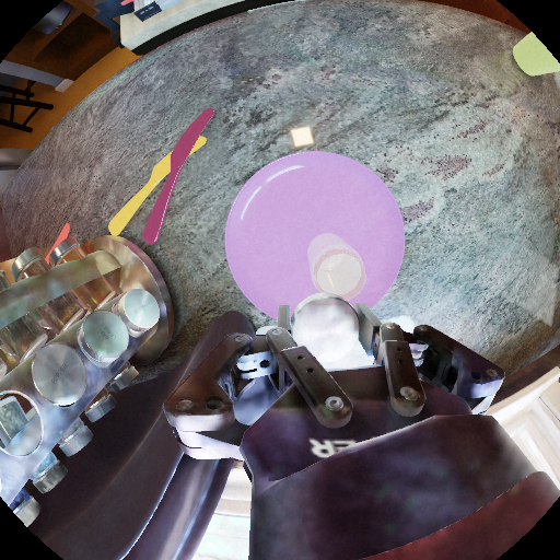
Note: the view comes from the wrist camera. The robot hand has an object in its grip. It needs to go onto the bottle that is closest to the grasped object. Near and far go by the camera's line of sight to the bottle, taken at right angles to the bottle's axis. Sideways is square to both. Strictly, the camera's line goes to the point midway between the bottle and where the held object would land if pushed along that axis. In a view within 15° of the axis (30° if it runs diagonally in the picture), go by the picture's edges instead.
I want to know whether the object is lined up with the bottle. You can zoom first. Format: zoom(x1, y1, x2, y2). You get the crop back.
zoom(230, 230, 410, 410)
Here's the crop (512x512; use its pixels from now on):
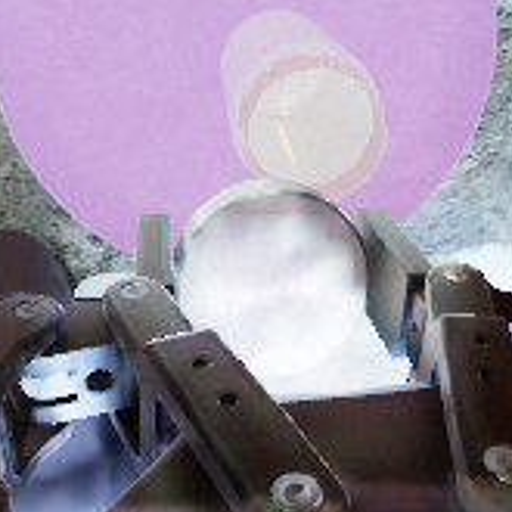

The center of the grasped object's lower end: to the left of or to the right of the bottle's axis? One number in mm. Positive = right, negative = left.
-22.0

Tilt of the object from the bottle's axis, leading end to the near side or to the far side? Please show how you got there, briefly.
If it were straight, the object would be seen about 29° from end-on
It's seen about 20° from end-on
Its rear end leans 29 - 20 = 9° to the near side, so its leading end points to the far side
So: Far side

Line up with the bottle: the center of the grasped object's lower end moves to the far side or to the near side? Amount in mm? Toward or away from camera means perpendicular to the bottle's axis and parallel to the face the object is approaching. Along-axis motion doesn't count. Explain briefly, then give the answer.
Leading end at (265,270), bottle at (315,135)
Gap along the axis ≈ 22.4 mm
Pushed straight on, it lands at (258,229)
Its miss has a component of 71.1 px to the far side
Scale that way ≈ 3.54 px/mm
Offset = 71.1 / 3.54 = 20.1 mm
So: Near side, 20.1 mm

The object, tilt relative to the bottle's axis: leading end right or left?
Left

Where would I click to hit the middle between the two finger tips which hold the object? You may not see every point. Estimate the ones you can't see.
(259,244)

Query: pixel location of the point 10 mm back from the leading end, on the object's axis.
(272,283)

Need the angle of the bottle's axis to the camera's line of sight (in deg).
20°

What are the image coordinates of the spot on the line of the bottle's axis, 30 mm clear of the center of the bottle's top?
(338,177)

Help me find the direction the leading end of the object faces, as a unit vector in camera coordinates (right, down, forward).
[0.01, -0.13, 0.99]

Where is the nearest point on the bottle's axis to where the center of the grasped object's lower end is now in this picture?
(331,165)

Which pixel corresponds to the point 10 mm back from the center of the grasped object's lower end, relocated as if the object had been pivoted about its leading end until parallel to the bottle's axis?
(269,291)
